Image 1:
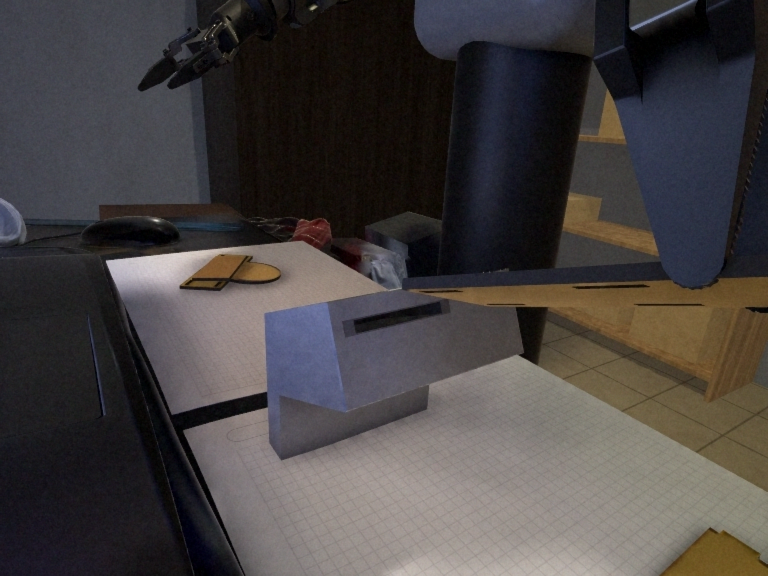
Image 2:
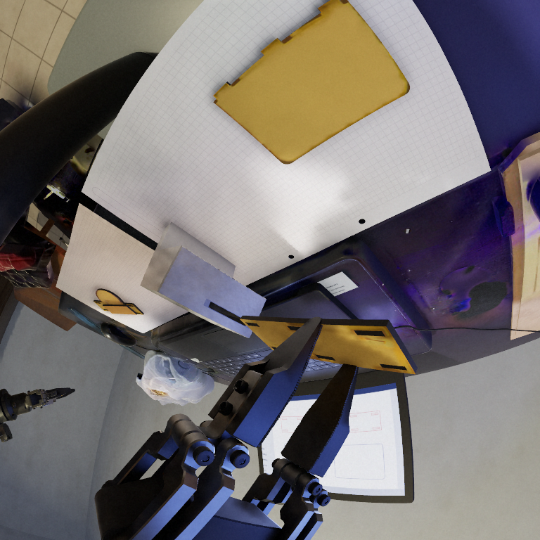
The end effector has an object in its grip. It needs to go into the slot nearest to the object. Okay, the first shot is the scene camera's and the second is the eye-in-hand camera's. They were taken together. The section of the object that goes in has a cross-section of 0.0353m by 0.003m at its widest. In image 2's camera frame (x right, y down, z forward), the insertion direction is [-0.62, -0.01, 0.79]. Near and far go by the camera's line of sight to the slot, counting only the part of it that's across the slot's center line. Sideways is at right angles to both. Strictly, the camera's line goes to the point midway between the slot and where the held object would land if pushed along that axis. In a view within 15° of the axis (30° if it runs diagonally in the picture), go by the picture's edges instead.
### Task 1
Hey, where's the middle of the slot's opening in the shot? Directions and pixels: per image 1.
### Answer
[400, 316]

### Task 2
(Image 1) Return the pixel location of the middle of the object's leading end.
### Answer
[448, 293]

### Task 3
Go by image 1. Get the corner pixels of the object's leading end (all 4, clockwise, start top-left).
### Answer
[400, 278], [489, 296], [488, 306], [399, 289]

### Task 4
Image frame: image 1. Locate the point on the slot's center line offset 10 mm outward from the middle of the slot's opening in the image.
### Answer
[417, 315]

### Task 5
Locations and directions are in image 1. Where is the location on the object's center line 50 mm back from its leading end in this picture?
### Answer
[634, 289]

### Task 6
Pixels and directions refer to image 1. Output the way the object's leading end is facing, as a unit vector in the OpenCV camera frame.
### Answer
[-0.62, 0.03, 0.78]

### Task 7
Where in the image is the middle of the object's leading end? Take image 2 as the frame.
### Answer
[258, 334]

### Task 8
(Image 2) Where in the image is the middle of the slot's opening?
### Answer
[228, 314]

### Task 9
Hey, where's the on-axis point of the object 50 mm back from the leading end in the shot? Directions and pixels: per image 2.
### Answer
[311, 341]

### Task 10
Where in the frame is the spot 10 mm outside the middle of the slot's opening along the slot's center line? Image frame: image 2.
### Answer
[235, 316]

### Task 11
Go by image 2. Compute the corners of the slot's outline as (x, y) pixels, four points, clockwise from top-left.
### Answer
[210, 301], [247, 321], [245, 326], [208, 307]

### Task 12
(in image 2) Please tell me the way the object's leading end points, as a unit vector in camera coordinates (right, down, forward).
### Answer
[-0.58, 0.11, 0.81]

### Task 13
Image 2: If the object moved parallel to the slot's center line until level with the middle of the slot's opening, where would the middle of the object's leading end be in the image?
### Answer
[231, 324]

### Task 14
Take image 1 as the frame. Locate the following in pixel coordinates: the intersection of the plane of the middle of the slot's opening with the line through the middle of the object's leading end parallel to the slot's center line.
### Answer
[382, 302]

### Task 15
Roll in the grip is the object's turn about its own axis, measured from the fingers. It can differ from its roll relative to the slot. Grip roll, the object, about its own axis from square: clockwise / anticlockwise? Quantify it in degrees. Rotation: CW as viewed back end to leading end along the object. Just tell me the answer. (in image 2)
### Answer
clockwise, 1 degree

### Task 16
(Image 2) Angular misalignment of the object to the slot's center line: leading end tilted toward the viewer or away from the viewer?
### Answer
away

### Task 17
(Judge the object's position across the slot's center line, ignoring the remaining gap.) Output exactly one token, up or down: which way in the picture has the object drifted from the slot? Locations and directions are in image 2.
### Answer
down

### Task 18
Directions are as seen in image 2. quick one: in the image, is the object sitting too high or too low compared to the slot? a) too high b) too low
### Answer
b

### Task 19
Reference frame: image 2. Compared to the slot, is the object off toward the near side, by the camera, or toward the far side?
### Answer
Toward the far side, 5 mm.

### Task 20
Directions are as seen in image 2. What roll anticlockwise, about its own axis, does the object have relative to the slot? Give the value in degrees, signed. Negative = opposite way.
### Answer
-17

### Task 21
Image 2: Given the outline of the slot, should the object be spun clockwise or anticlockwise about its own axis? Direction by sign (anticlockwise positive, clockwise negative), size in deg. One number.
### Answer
17
